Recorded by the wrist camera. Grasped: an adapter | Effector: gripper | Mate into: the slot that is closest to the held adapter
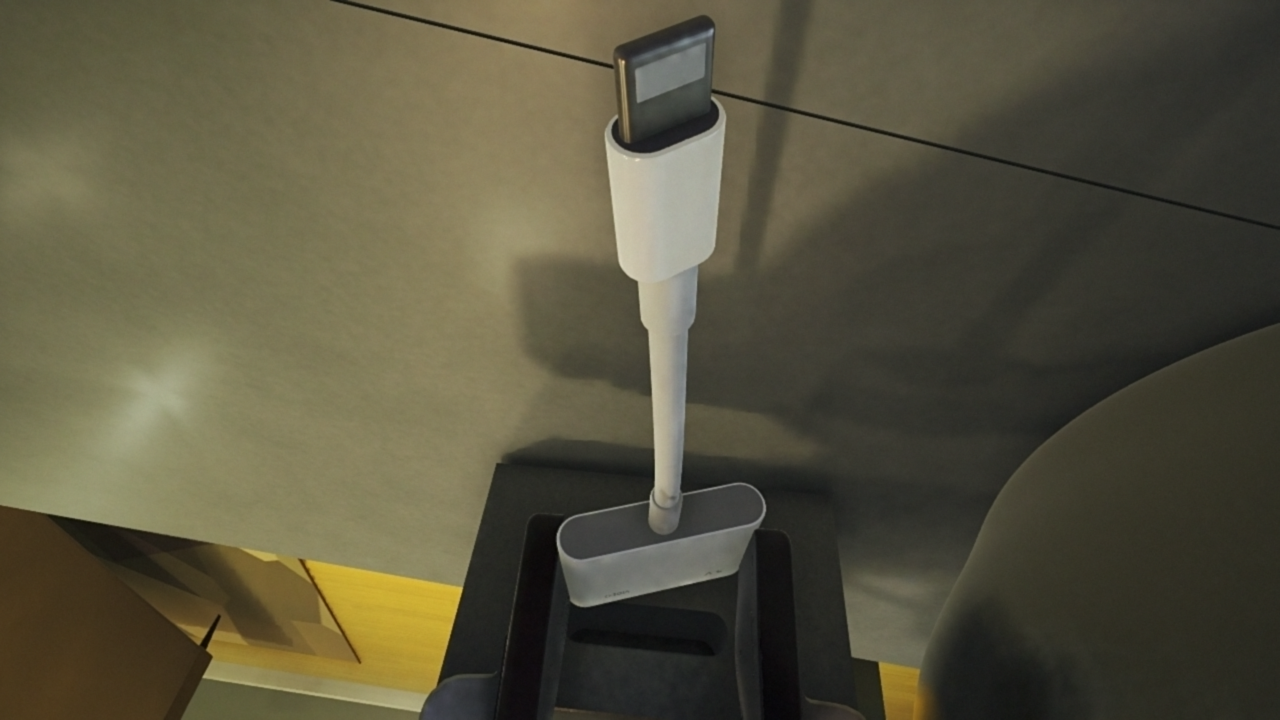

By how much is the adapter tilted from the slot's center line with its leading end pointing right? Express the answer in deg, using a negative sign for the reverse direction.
0.0
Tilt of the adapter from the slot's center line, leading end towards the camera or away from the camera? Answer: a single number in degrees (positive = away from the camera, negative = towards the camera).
3.2
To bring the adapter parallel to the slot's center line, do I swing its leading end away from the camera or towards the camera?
Towards
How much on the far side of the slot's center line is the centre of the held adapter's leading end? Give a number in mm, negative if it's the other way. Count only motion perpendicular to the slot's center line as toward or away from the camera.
3.0
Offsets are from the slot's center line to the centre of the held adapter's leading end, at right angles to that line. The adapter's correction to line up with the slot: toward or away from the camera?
Toward
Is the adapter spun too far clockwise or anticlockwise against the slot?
anticlockwise
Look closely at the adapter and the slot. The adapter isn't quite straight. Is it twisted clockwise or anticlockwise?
anticlockwise
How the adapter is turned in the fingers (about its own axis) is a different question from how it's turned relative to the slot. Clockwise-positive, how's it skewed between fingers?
-16.9°
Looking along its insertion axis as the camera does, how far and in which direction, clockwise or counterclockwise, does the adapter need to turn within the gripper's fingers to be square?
It needs to turn 16.9° clockwise in the fingers.
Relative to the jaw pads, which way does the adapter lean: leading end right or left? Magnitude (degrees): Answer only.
Left, 0.7°
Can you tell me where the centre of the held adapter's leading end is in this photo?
(654, 570)
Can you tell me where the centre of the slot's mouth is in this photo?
(645, 626)
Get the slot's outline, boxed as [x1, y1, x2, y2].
[563, 598, 727, 656]
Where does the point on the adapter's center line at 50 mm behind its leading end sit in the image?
(673, 450)
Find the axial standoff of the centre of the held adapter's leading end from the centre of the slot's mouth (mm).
25.5 mm
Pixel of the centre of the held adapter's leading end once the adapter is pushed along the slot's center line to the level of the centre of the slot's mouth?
(648, 614)
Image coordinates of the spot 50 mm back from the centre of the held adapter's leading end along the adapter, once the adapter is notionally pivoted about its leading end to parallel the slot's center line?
(676, 434)
